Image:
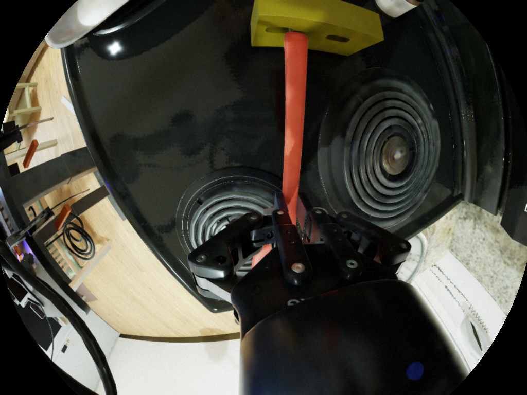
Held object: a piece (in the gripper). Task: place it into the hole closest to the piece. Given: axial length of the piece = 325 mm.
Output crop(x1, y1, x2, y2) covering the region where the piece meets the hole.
crop(220, 10, 330, 120)
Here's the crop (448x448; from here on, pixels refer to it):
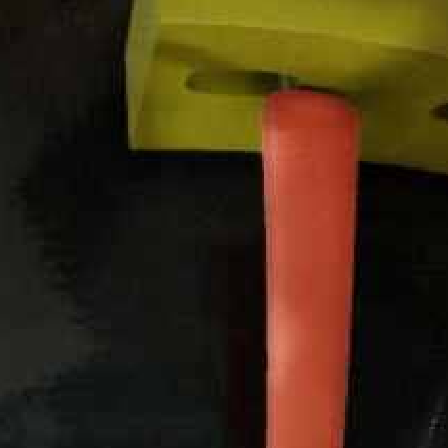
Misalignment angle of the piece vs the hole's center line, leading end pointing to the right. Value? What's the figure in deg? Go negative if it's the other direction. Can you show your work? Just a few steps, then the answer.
Leading end at (310, 95)
50 mm back along its center line: (308, 310)
If it were straight, that would be at (326, 311)
The difference has a component of 17.9 px to the left
At about 5.03 px/mm, that's 17.9 / 5.03 = 3.6 mm
Its rear end leans asin(3.6 / 50) = 4° that way, so its leading end points to the right
Answer: 4
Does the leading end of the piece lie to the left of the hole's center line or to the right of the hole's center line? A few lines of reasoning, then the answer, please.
Leading end at (310, 95), hole at (243, 83)
Gap along the axis ≈ 3.8 mm
Pushed straight in, it lands at (308, 81)
Its miss has a component of 65.9 px to the right
Scale that way ≈ 4.89 px/mm
Offset = 65.9 / 4.89 = 13.5 mm
Answer: right
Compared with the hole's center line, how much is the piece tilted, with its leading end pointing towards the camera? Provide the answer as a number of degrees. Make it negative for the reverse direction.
0
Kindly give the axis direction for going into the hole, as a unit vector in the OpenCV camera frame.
[-0.05, -0.92, -0.39]
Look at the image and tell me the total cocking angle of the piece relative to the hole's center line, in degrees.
4°
